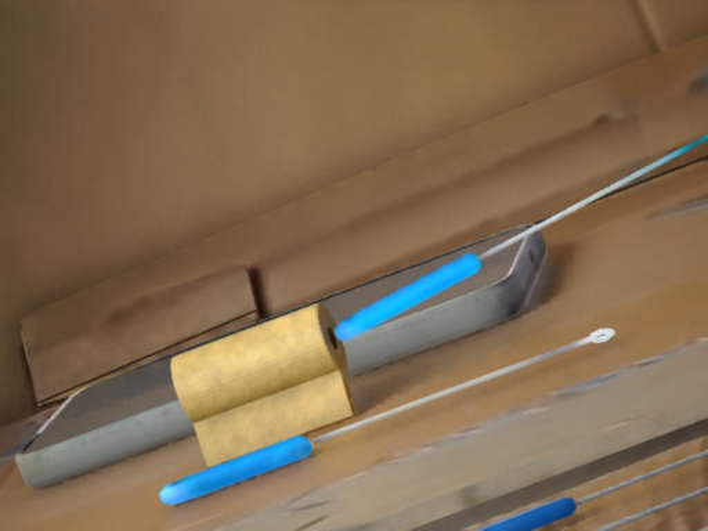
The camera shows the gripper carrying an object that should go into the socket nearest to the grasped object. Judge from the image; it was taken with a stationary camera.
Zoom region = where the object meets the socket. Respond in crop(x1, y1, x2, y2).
crop(300, 250, 440, 390)
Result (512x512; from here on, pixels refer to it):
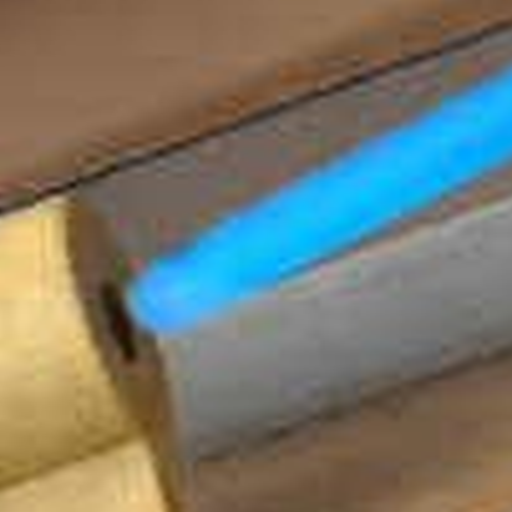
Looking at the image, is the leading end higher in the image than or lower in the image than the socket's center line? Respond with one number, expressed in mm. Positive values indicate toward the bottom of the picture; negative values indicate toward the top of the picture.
0
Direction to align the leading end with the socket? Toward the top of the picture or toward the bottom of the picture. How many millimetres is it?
0 mm
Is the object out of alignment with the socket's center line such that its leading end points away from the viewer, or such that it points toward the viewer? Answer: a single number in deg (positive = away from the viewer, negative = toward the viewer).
-4
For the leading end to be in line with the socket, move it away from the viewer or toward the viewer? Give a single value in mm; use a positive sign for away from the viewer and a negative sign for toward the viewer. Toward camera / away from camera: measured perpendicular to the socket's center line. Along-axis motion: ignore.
-2
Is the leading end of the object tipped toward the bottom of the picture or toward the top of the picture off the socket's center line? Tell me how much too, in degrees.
8 deg down
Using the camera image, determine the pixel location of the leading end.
[131, 312]
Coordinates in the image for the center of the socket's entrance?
[118, 321]
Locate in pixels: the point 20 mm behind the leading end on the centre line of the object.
[362, 189]
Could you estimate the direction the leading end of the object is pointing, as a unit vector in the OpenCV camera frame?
[-0.87, 0.47, 0.13]
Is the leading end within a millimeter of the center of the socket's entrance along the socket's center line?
yes
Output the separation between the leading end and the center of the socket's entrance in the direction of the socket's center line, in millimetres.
1
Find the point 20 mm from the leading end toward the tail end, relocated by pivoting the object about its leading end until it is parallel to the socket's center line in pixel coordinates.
[373, 222]
